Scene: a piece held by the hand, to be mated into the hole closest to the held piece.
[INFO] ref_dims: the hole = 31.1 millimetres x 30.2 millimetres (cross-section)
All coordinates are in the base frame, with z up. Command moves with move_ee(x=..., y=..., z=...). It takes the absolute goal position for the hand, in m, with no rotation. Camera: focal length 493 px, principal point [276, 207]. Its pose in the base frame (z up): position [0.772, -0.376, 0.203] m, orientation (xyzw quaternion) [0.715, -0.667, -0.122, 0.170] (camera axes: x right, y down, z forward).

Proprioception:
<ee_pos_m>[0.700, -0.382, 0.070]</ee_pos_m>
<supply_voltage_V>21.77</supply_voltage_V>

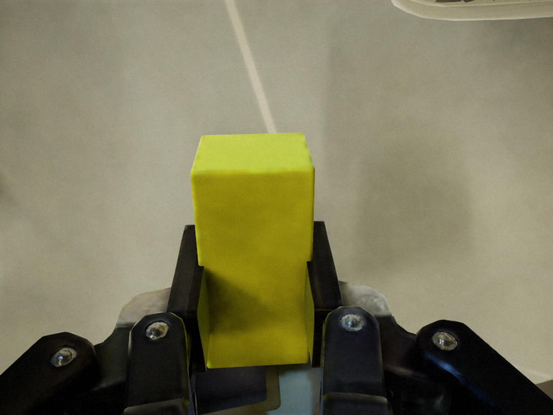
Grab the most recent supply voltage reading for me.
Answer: 21.77 V

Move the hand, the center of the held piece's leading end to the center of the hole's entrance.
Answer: move_ee(x=0.691, y=-0.370, z=0.078)
